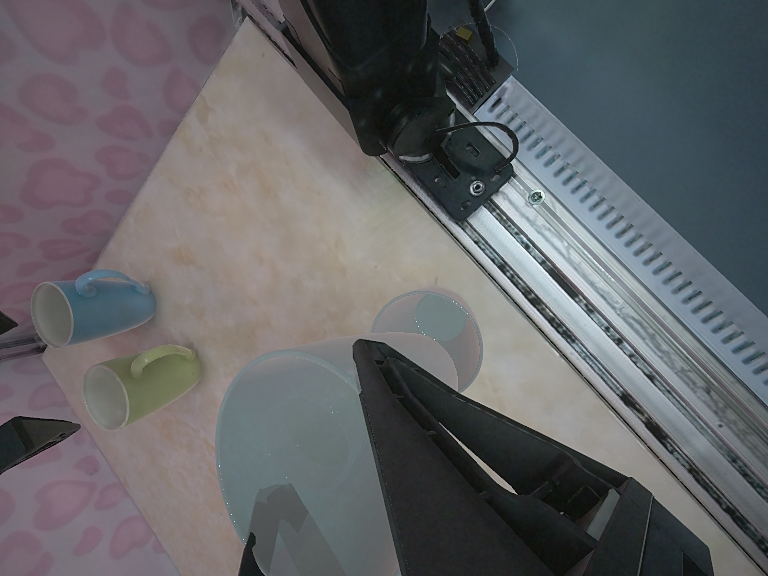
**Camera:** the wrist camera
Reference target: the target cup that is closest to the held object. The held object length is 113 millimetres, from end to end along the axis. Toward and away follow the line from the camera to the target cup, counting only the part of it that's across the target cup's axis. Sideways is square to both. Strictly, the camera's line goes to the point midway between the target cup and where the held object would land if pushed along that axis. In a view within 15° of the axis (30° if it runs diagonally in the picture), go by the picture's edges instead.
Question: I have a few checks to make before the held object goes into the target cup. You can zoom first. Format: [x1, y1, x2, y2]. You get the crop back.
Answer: [210, 156, 630, 576]
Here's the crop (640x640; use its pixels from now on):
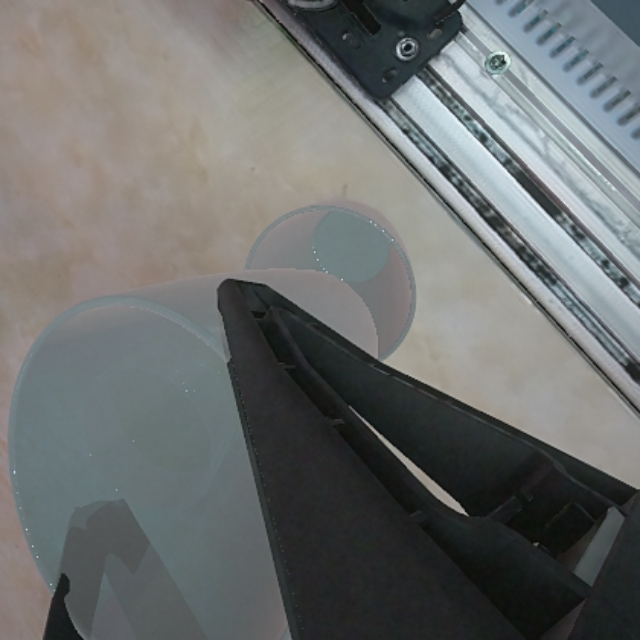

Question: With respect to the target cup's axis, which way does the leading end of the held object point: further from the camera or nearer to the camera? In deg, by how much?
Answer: 2° further

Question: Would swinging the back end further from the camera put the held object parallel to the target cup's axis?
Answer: yes

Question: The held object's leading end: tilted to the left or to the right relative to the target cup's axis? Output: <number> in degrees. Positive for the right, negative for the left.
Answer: +10

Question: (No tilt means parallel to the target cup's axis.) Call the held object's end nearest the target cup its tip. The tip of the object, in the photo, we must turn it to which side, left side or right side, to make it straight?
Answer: left

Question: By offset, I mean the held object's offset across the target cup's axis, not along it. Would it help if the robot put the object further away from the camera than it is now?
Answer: No

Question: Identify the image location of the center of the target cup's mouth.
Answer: [324, 292]

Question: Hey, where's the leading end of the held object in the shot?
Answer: [312, 334]

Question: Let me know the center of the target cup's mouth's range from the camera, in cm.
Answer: 20.5 cm

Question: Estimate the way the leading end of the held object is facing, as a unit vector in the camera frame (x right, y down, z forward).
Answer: [0.43, 0.00, 0.90]

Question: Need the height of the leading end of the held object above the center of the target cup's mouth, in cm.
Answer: 1.09

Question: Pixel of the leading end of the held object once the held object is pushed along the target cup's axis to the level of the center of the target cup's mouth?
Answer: [316, 325]
